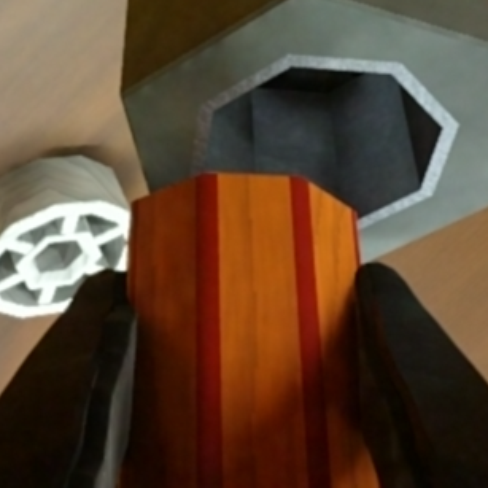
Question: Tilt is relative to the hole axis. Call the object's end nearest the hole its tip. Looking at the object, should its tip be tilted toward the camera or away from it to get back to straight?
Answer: away
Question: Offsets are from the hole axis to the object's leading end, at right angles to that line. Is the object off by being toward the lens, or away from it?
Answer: Away from the lens, 1.5 mm.
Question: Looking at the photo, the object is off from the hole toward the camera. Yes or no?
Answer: No
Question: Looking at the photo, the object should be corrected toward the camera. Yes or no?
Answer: Yes
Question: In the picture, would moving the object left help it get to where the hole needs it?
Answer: No
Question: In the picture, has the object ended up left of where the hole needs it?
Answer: Yes
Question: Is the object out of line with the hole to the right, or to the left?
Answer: left
